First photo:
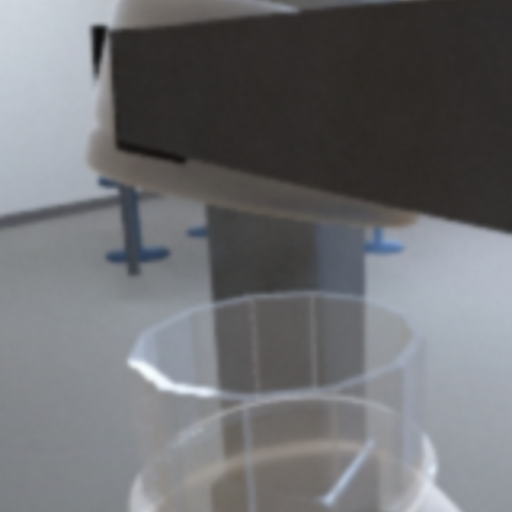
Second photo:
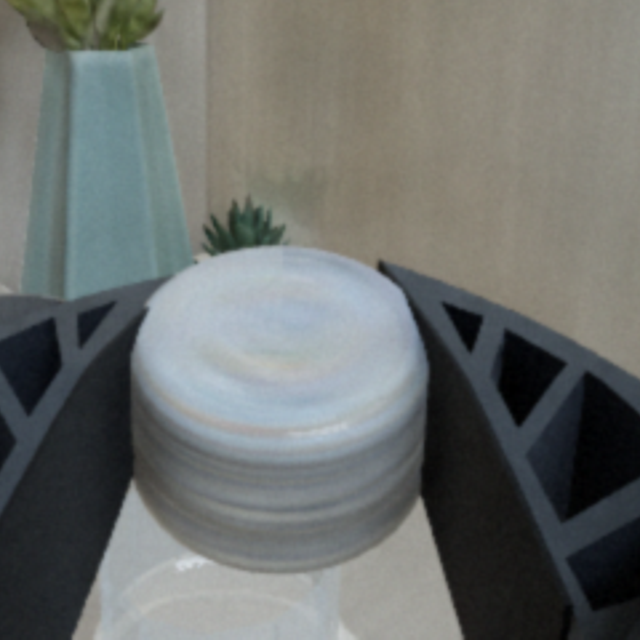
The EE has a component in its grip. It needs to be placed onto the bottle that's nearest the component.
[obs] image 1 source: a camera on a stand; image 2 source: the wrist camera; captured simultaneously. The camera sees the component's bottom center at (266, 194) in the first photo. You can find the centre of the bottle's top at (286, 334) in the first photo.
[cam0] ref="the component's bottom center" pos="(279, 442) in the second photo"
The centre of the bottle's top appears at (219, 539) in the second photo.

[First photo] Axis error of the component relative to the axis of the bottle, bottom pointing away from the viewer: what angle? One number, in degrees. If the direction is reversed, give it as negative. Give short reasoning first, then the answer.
If it were straight, the component would be seen about 81° from end-on
It's seen about 84° from end-on
Its upper end leans 84 - 81 = 3° away from the viewer, so its bottom points toward the viewer
Answer: -3
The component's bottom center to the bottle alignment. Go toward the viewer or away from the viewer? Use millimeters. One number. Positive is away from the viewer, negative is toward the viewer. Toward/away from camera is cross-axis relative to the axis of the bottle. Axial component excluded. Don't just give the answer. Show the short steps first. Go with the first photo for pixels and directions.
The first photo: bottom at (266, 194), bottle at (286, 334)
The second photo: bottom at (279, 442), bottle at (219, 539)
Let g be the gap along the axis, d the offset away from the first photo's camera, and s the offset to the right in the first photo
s ≈ -1.7 mm
In the first photo it looks 18.5 mm out along the axis: 0.93 g + 0.36 d = 18.5
In the second photo it looks 8.4 mm across the axis (right is positive): 0.94 d - 0.35 s = 8.4
Solving: g = 16.7 mm, d = 8.3 mm
Answer: -8.3
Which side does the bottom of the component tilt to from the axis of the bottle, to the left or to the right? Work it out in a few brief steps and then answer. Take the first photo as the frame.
Bottom at (266, 194)
10 mm back along its center line: (278, 118)
If it were straight, that would be at (262, 116)
The difference has a component of 15.6 px to the right
At about 8.17 px/mm, that's 15.6 / 8.17 = 1.9 mm
Its upper end leans asin(1.9 / 10) = 11° that way, so its bottom points to the left
Answer: Left
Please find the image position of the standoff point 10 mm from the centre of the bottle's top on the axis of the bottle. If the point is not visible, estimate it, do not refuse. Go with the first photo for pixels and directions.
(283, 258)
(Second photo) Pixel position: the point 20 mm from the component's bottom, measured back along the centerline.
(280, 327)
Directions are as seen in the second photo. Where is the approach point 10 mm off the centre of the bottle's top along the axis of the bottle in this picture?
(219, 479)
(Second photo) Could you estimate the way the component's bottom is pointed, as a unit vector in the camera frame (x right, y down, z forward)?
[-0.01, 0.91, 0.42]
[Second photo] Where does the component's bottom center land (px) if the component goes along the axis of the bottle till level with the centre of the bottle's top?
(277, 543)
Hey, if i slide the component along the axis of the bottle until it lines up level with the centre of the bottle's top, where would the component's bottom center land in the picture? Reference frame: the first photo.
(272, 313)
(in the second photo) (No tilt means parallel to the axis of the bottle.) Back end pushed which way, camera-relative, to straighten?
Away from the camera.
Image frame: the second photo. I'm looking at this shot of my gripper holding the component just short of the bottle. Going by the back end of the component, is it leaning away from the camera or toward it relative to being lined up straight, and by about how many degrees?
Toward the camera, 11°
